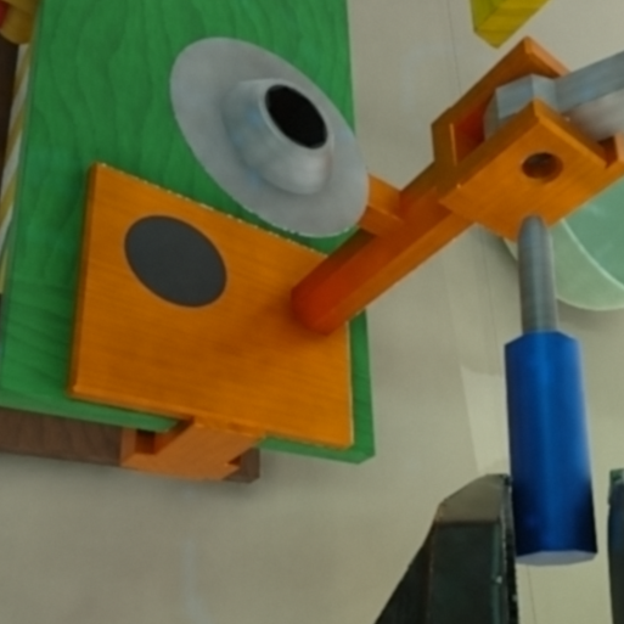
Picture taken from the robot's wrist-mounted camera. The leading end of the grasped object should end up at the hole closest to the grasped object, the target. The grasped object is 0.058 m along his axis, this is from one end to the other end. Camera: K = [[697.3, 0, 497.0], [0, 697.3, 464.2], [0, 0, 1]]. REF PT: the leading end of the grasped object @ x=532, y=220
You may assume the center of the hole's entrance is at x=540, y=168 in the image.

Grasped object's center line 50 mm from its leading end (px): x=551, y=503
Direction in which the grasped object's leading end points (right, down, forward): [-0.04, -0.95, 0.31]
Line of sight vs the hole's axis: 50 degrees
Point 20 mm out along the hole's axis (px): x=553, y=266
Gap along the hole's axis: 11.6 mm
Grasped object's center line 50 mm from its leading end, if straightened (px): x=570, y=503
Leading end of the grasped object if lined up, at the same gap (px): x=548, y=223
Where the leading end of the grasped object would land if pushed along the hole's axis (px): x=525, y=164
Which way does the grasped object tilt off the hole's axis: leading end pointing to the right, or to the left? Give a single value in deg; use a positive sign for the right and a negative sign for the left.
3
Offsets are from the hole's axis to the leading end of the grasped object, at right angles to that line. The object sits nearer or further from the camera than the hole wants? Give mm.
Nearer, 1.7 mm.
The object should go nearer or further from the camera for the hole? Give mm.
Further, 1.7 mm.
